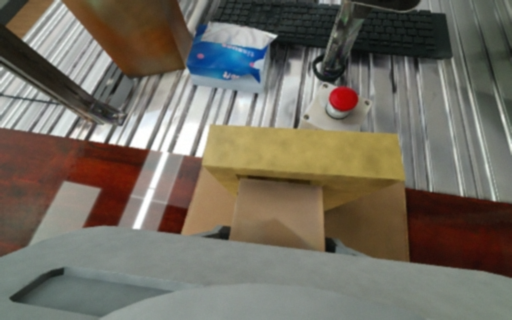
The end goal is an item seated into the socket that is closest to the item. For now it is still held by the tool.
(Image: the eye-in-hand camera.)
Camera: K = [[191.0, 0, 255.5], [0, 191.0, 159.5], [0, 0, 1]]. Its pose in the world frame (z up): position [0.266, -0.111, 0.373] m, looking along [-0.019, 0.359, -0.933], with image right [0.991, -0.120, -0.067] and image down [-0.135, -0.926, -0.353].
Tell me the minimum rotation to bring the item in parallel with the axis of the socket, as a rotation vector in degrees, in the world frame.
[8, -2, 1]

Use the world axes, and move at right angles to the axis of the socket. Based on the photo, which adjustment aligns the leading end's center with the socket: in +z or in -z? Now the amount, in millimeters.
Hard to tell from this view: somewhere between 7.0 mm -z and 8.0 mm +z. I'd look again from closer, or from another side.

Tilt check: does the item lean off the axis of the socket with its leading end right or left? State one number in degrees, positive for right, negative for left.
0.9

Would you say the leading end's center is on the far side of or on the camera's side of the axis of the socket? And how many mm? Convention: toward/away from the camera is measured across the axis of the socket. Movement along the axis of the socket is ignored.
Can't tell exactly from this view: somewhere between 1.0 mm to the camera's side and 15.0 mm to the far side. I'd look again from closer, or from another side.

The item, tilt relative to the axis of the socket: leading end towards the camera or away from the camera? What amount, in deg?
8.0° away

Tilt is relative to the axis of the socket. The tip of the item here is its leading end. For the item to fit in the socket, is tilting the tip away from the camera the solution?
No

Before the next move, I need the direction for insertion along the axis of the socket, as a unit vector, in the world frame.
[0.22, 0.98, 0.00]

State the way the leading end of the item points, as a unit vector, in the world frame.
[0.24, 0.96, -0.14]

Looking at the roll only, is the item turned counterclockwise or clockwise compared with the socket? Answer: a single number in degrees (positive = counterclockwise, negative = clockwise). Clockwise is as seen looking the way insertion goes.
0.0

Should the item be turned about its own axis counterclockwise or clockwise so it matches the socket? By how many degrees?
0.0°
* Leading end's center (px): (278,194)
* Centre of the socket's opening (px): (278,187)
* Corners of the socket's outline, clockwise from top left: (235,174), (328,181), (309,197), (245,192)
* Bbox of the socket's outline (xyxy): [235, 174, 328, 197]
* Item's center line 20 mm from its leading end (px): (276,219)
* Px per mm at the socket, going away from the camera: 0.3
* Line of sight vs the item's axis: 71.5°
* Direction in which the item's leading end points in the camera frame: [0.13, -0.87, 0.47]
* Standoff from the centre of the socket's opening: 4.7 mm
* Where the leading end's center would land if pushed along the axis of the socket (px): (278,189)
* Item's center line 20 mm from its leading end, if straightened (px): (277,219)
